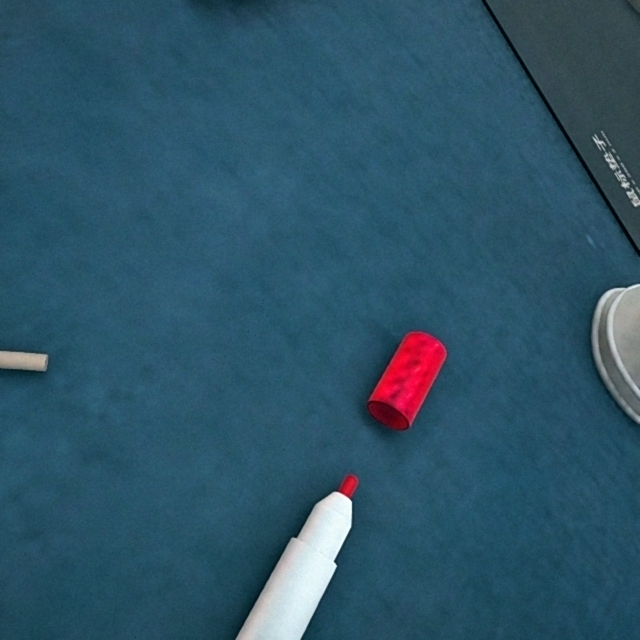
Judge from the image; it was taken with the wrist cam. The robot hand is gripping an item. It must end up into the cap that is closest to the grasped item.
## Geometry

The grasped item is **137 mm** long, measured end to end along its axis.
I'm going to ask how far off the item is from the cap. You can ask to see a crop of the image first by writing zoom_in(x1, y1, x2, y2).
zoom_in(220, 330, 440, 550)
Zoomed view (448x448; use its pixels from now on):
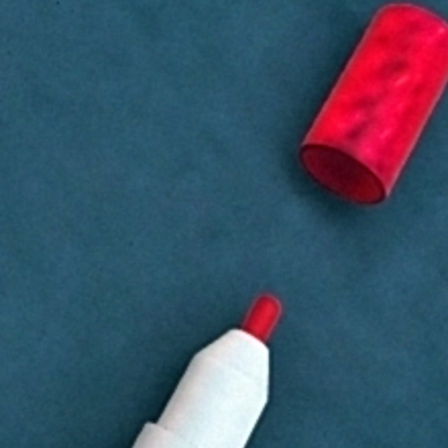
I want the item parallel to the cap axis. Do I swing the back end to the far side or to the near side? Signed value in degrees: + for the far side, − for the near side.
-1
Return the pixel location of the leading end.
(272, 298)
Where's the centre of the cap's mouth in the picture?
(341, 175)
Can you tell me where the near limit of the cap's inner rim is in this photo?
(349, 159)
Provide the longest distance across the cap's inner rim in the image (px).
87
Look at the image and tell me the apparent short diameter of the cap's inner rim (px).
36
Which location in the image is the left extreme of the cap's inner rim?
(303, 154)
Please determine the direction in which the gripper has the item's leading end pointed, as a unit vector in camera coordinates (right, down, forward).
[0.49, -0.72, 0.49]
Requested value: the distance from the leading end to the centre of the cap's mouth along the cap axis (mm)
23.0
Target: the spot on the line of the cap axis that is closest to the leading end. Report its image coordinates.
(273, 299)
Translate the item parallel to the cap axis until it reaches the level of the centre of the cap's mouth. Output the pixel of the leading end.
(340, 173)
